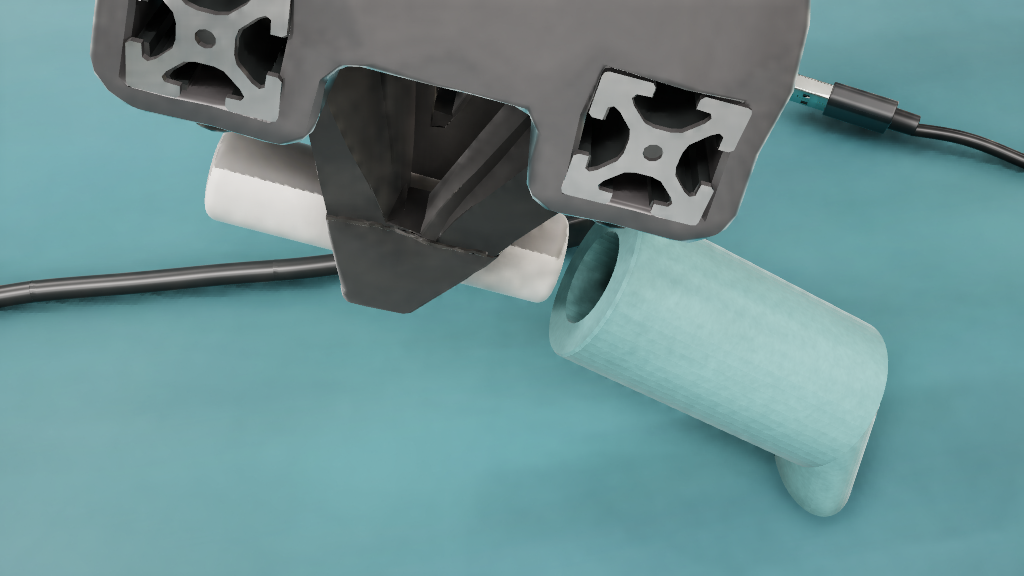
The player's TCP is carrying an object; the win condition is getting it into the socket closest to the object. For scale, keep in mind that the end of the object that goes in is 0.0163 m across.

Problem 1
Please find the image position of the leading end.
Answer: (557,260)
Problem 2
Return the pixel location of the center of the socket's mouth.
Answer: (591,276)
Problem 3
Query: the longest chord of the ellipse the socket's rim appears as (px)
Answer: 101
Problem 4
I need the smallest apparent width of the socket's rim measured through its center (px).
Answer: 34
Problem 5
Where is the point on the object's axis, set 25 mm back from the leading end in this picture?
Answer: (416,222)
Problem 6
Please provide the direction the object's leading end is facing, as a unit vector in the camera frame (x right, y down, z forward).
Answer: [0.96, 0.25, 0.14]
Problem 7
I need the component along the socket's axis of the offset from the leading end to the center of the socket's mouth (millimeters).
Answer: 6.9
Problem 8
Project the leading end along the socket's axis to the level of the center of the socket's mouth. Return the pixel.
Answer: (590,276)
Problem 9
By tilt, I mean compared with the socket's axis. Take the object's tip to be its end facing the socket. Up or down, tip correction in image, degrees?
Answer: Down 10.7°
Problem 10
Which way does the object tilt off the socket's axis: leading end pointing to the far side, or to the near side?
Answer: Near side
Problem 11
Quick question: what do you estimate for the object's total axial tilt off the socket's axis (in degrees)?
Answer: 12.9
